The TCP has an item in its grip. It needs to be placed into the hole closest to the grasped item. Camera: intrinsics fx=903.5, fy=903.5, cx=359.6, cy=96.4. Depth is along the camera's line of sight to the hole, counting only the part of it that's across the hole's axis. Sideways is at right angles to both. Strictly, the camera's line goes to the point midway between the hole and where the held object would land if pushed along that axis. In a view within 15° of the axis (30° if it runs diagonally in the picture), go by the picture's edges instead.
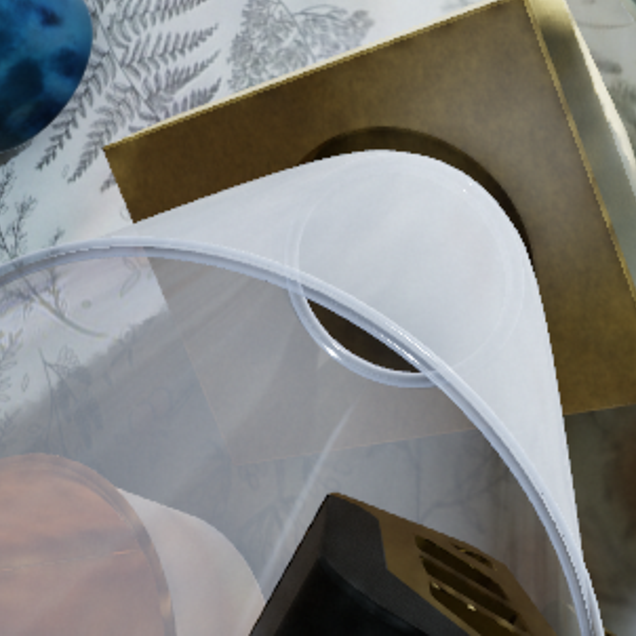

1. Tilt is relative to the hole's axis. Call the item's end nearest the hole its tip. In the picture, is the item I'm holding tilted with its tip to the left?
Yes
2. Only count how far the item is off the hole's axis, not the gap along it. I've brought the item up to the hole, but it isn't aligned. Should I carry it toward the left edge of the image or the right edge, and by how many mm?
The left edge, 2 mm
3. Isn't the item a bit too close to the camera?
Yes
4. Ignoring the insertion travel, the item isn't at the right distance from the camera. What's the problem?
It's too close to the camera.
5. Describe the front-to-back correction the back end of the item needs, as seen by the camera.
Leaning away from the camera
